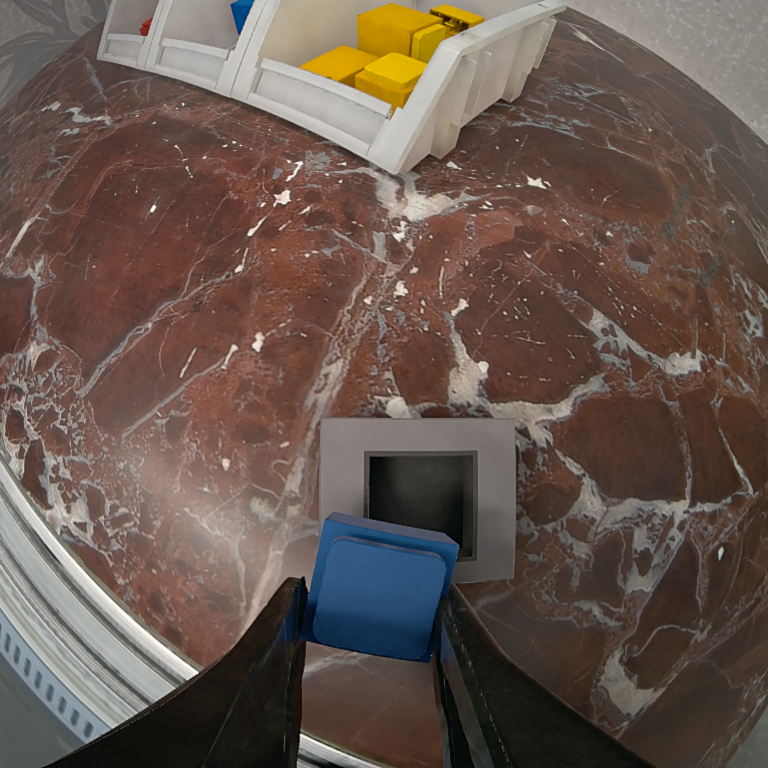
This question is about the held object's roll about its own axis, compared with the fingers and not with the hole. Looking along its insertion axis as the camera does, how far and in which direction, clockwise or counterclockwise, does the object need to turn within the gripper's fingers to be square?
It needs to turn 11.6° counterclockwise in the fingers.
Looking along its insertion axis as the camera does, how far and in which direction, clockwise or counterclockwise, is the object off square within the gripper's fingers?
It's 11.6° clockwise off square in the fingers.
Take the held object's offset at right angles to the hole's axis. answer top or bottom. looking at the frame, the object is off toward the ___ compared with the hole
bottom
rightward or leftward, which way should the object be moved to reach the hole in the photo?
rightward
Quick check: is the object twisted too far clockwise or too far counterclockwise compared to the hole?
clockwise
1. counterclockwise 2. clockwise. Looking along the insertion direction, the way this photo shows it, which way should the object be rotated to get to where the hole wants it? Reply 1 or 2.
1
